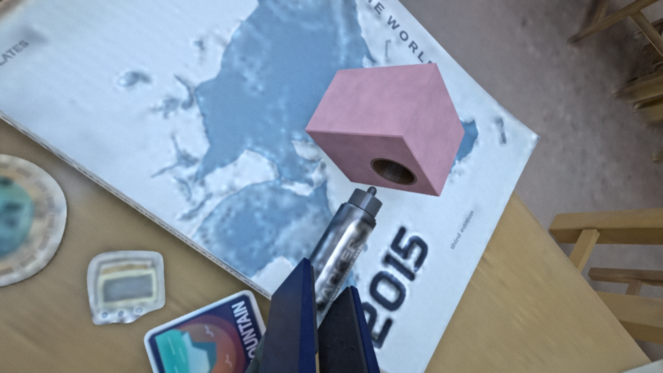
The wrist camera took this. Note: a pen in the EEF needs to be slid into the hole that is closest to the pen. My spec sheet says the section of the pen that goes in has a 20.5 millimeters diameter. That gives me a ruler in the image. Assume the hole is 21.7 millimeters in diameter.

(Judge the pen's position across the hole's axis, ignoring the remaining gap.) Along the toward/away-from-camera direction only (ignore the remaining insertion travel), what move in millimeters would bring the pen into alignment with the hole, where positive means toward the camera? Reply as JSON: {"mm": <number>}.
{"mm": 8.5}
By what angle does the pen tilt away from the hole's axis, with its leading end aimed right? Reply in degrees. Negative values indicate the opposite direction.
6
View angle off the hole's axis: 66°
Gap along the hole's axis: 8.0 mm
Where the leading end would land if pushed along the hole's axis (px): (380, 173)
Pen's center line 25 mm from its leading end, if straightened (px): (354, 230)
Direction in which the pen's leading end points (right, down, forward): [0.51, -0.84, 0.17]
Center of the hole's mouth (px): (393, 172)
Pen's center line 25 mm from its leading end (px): (349, 229)
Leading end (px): (374, 187)
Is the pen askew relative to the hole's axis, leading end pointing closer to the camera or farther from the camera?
Closer
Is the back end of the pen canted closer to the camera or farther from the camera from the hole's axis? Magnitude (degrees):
8° farther
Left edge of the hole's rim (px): (373, 163)
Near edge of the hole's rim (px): (397, 163)
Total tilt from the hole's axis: 10°
